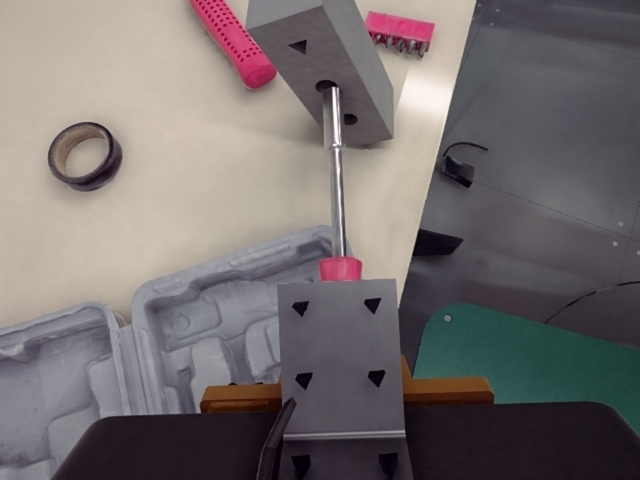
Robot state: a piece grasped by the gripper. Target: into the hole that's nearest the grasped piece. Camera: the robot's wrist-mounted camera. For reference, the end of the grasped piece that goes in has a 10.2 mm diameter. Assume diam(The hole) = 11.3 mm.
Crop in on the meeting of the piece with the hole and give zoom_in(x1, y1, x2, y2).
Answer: zoom_in(280, 70, 390, 180)
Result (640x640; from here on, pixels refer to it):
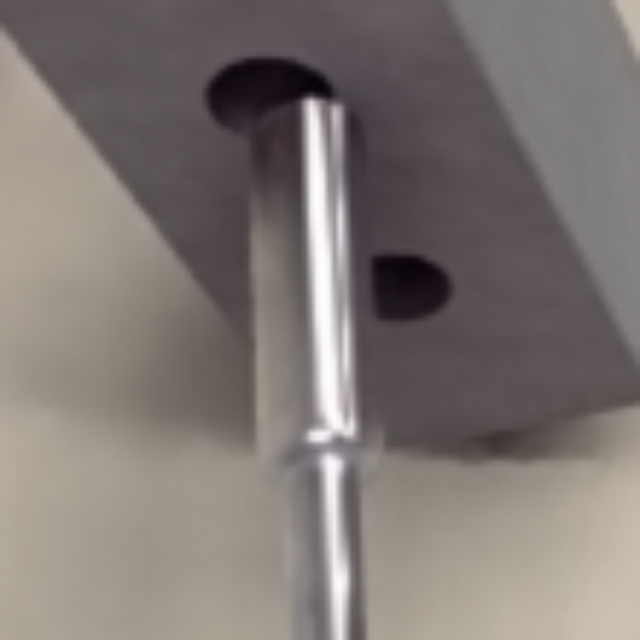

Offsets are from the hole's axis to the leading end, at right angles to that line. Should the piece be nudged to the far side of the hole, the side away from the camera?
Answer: No

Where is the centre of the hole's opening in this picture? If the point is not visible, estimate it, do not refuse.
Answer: (270, 100)

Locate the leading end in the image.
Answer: (307, 134)

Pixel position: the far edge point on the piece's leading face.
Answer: (304, 171)

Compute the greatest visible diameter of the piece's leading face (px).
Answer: 117

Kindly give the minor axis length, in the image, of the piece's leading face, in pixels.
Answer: 75

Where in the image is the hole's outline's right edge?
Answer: (336, 104)

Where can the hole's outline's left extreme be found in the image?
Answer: (204, 97)

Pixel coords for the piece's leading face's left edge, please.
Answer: (248, 135)

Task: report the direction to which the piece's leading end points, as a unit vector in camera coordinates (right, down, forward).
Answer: [-0.03, -0.94, 0.33]

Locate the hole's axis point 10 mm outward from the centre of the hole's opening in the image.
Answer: (265, 198)

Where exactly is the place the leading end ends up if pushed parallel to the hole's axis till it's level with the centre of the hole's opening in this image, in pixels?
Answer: (308, 113)

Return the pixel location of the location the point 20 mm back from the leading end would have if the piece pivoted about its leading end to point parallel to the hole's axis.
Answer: (296, 334)

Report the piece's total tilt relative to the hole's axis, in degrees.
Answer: 5
